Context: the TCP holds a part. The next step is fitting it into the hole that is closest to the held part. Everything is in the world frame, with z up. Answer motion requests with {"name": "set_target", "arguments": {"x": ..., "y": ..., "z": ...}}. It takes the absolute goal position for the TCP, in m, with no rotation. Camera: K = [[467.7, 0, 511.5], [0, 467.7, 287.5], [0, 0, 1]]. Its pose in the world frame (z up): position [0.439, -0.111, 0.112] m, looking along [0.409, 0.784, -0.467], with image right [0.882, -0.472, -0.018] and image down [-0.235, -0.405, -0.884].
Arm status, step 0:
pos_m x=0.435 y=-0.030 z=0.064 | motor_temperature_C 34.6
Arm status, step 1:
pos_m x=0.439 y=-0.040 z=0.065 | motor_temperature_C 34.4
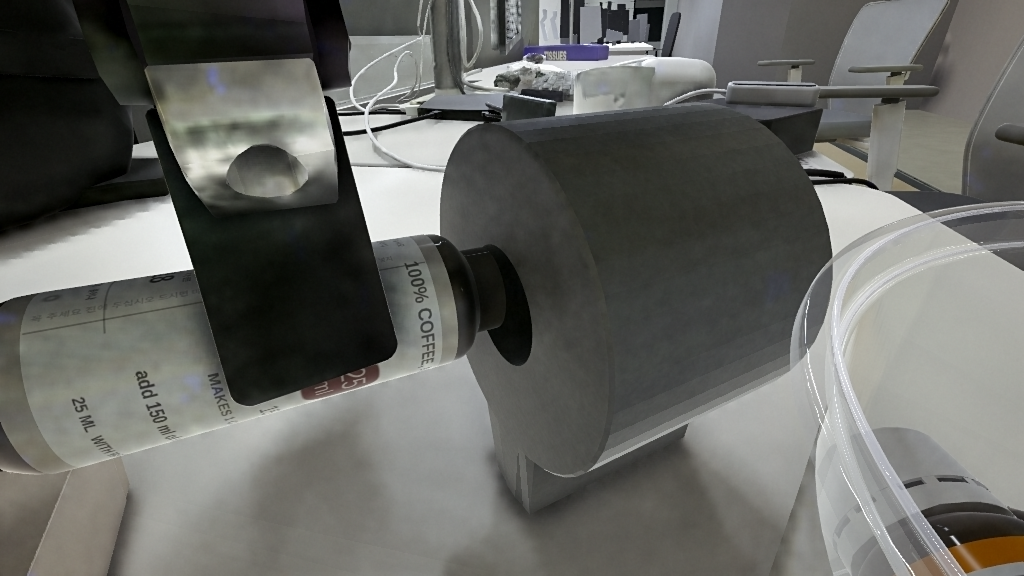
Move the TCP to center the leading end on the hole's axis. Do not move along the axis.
{"name": "set_target", "arguments": {"x": 0.439, "y": -0.039, "z": 0.060}}

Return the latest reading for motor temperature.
34.4 C

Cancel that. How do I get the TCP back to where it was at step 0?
{"name": "set_target", "arguments": {"x": 0.435, "y": -0.030, "z": 0.064}}

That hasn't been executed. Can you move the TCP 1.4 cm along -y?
{"name": "set_target", "arguments": {"x": 0.439, "y": -0.054, "z": 0.065}}
